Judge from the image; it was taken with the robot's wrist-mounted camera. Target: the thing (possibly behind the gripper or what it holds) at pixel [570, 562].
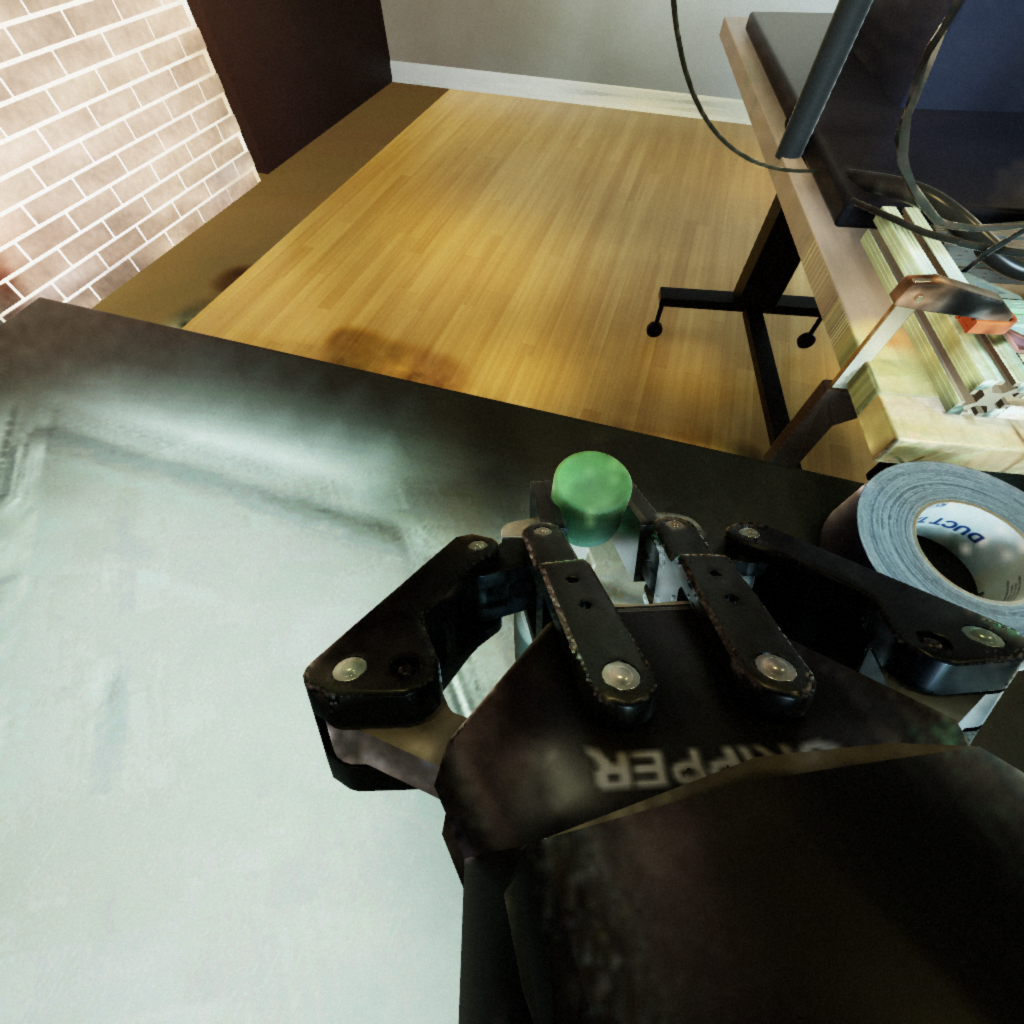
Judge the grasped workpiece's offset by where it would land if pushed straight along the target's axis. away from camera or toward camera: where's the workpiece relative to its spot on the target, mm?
away from camera, 4 mm
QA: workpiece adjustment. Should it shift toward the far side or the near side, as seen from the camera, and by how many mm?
Near side, 4 mm
